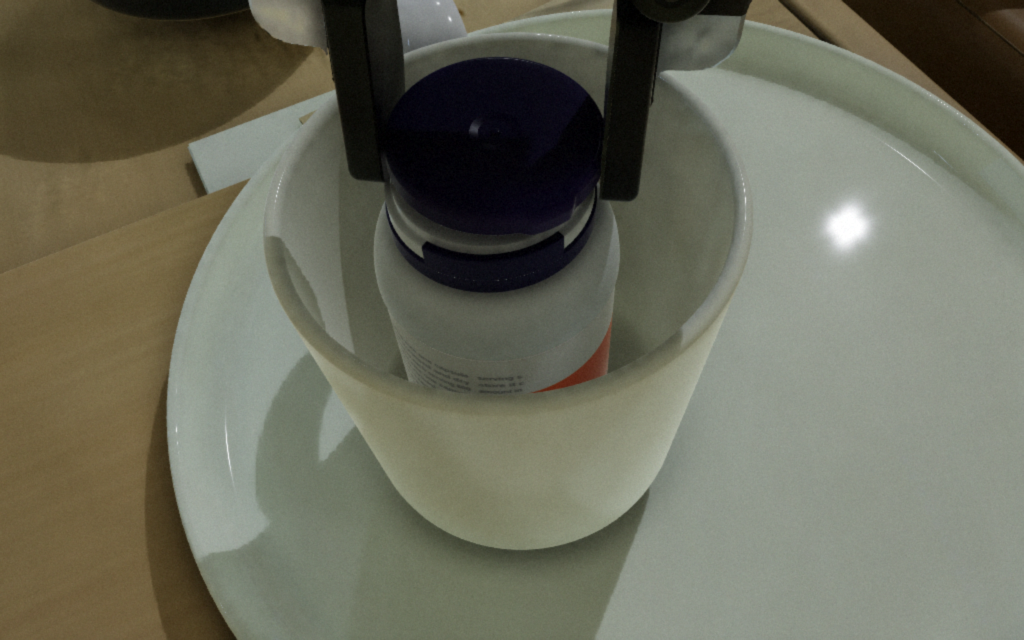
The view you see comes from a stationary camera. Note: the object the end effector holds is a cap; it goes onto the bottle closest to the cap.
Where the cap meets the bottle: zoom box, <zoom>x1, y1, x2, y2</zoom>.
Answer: <zoom>320, 0, 660, 340</zoom>
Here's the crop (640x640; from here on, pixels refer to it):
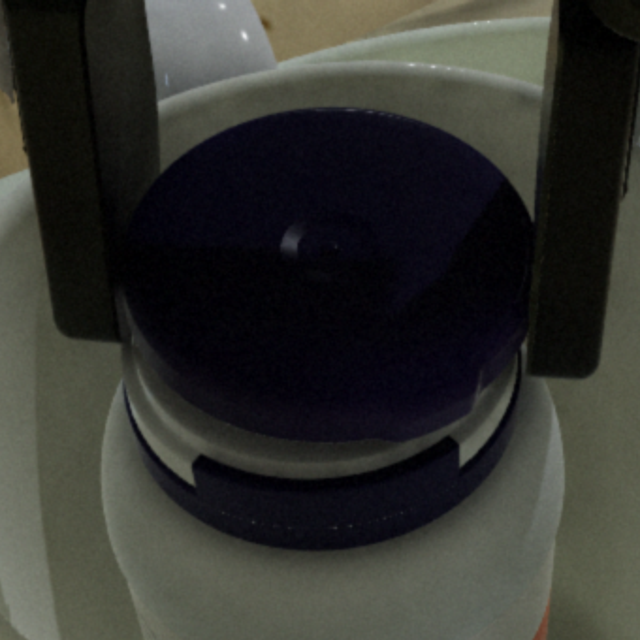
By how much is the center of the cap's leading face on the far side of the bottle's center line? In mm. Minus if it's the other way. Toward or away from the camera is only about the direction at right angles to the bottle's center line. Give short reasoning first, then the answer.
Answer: Lower end at (333, 285), bottle at (316, 316)
Gap along the axis ≈ 2.3 mm
Pushed straight on, it lands at (335, 302)
Its miss has a component of 12.2 px to the far side
Scale that way ≈ 7.88 px/mm
Offset = 12.2 / 7.88 = 1.5 mm
Answer: 1.5
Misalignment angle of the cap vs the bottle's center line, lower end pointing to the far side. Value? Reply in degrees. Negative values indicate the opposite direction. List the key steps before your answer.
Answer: Lower end at (333, 285)
10 mm back along its center line: (331, 207)
If it were straight, that would be at (327, 206)
The difference has a component of 1.2 px to the near side
At about 8.04 px/mm, that's 1.2 / 8.04 = 0.1 mm
Its top leans asin(0.1 / 10) = 1° that way, so its lower end points to the far side
Answer: 1
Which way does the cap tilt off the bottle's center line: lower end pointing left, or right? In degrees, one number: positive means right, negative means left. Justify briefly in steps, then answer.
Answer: Lower end at (333, 285)
10 mm back along its center line: (331, 207)
If it were straight, that would be at (327, 206)
The difference has a component of 3.3 px right
At about 11.29 px/mm, that's 3.3 / 11.29 = 0.3 mm
Its top leans asin(0.3 / 10) = 2° that way, so its lower end points left
Answer: -2
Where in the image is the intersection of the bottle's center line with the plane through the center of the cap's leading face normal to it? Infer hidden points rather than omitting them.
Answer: (315, 299)
